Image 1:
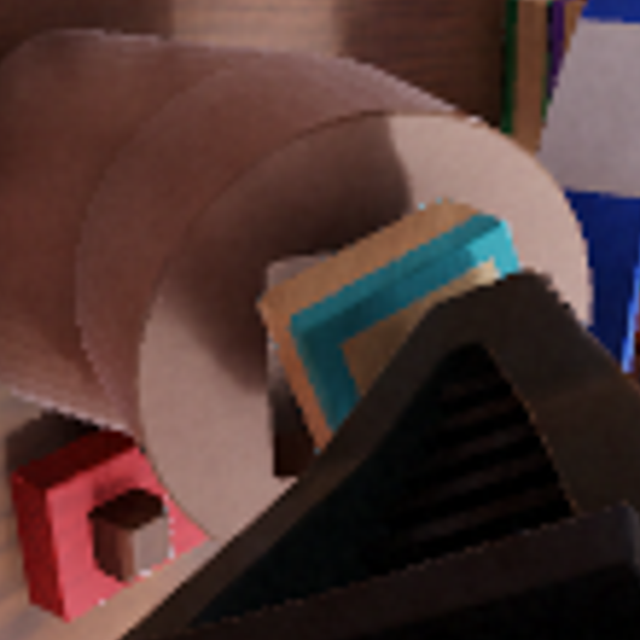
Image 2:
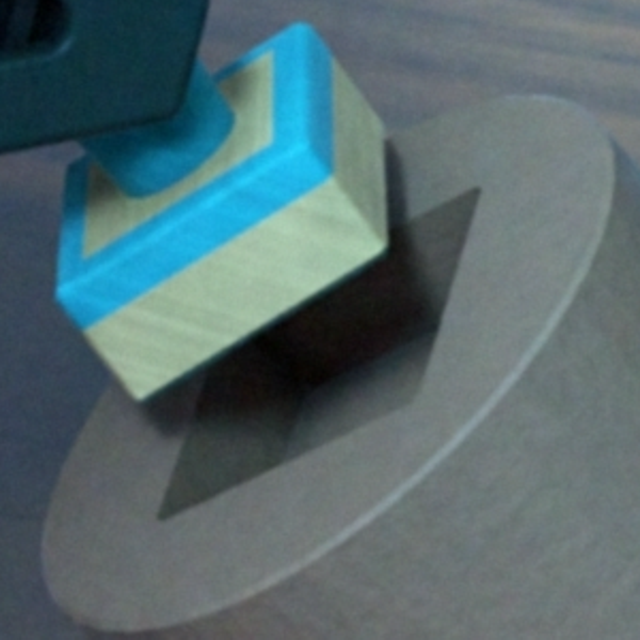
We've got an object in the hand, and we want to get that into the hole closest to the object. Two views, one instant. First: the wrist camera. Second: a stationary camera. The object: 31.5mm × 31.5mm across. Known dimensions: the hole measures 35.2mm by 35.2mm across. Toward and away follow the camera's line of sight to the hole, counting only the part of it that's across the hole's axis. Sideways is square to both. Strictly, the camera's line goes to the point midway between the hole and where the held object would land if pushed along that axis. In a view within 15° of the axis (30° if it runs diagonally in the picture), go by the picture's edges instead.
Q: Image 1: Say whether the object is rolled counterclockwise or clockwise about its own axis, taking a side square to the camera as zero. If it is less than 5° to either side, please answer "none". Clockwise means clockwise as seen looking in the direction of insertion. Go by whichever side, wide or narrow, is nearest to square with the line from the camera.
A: Clockwise
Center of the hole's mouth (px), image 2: (320, 353)
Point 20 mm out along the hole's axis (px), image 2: (199, 221)
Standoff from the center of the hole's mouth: 8 mm
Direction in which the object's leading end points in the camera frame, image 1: [-0.55, -0.20, 0.81]
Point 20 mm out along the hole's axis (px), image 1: (442, 414)
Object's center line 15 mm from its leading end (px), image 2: (183, 159)
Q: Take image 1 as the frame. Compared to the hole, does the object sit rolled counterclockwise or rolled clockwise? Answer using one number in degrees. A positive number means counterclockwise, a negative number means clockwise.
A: +18
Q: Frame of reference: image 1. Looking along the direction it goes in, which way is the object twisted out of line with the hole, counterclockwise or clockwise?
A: It's twisted 18° counterclockwise out of line.
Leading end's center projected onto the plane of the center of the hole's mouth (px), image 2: (314, 320)
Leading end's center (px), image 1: (387, 338)
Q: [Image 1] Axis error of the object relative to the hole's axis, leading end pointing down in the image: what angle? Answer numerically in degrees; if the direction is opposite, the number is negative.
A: +5
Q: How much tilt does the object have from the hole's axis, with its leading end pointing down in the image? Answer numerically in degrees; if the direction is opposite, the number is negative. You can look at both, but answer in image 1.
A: +5
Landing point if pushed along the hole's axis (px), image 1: (363, 316)
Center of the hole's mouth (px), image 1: (379, 356)
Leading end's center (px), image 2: (265, 266)
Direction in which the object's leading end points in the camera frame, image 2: [0.55, 0.75, 0.38]
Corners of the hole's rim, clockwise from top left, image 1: (265, 262), (488, 228), (479, 435), (272, 482)
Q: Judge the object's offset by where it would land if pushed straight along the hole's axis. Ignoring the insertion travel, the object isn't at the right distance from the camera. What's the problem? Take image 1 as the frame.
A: It's too close to the camera.
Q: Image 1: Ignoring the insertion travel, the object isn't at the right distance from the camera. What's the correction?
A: Move it farther from the camera.
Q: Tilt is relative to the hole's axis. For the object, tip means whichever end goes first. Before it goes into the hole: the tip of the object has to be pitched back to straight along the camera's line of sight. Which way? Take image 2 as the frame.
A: Away from the lens
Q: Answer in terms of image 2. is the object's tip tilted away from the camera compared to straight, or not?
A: no
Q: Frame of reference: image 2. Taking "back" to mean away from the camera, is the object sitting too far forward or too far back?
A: too far back
